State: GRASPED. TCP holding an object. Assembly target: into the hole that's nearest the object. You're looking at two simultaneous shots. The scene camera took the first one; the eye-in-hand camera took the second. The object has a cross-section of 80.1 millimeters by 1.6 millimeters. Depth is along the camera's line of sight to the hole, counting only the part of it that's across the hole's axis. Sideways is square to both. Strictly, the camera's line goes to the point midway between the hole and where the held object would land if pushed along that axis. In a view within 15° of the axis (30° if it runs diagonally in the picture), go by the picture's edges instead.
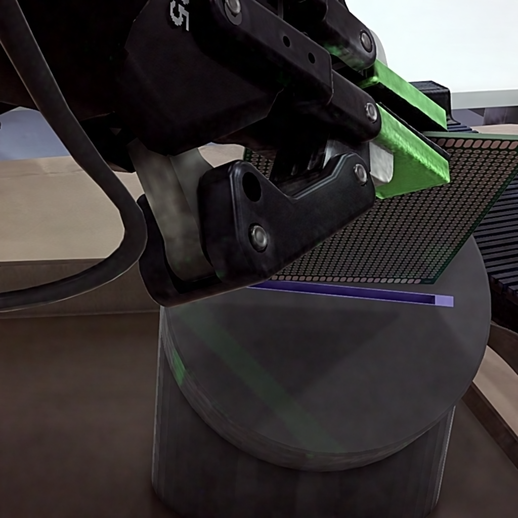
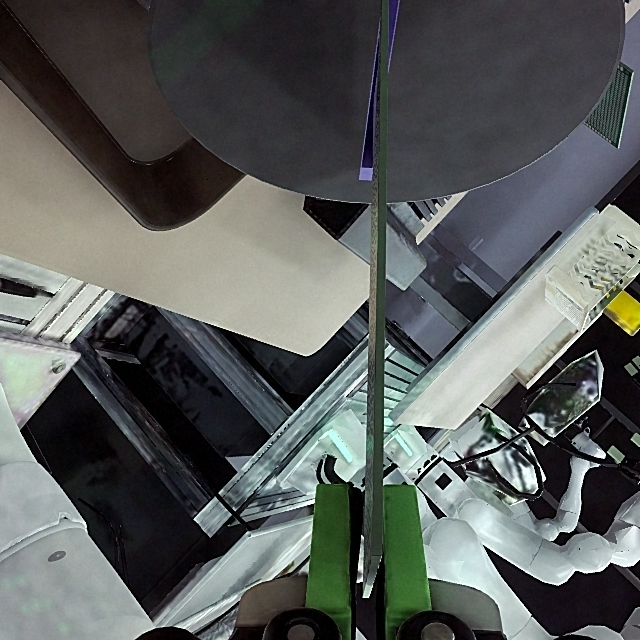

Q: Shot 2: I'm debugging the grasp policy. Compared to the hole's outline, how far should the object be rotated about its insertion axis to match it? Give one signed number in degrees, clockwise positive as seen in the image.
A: 4°

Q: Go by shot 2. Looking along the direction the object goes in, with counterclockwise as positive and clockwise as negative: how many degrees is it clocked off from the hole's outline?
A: 4°

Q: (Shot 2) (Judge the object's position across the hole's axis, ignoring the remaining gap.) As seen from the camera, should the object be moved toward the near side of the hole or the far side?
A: far

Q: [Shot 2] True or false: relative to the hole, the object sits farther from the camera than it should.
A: False

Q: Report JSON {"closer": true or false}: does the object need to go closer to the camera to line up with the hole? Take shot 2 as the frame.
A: {"closer": false}

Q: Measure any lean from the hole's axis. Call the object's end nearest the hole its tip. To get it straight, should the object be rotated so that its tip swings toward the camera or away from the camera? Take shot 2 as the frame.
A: Toward the camera

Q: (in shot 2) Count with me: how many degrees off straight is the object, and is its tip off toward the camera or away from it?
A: 2 degrees, away from the camera.
